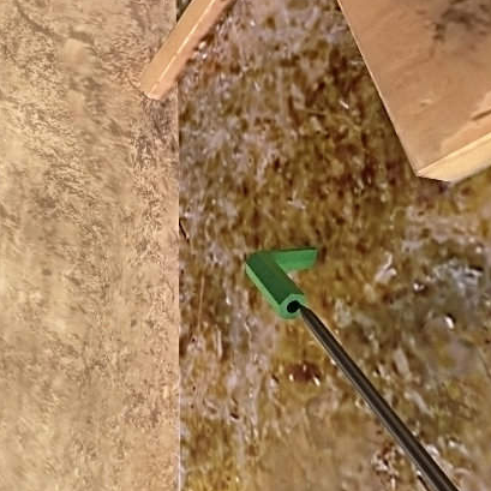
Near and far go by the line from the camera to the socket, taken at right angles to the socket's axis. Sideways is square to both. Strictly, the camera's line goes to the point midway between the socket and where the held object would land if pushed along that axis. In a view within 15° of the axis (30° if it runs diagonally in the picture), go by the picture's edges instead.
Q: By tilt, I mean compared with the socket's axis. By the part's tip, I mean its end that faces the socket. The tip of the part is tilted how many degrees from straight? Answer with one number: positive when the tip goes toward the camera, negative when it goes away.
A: +8.2°
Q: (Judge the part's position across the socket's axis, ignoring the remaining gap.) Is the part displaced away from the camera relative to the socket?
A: No
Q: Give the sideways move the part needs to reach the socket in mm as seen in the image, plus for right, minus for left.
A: -2.6 mm
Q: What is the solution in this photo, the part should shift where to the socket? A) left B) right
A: A
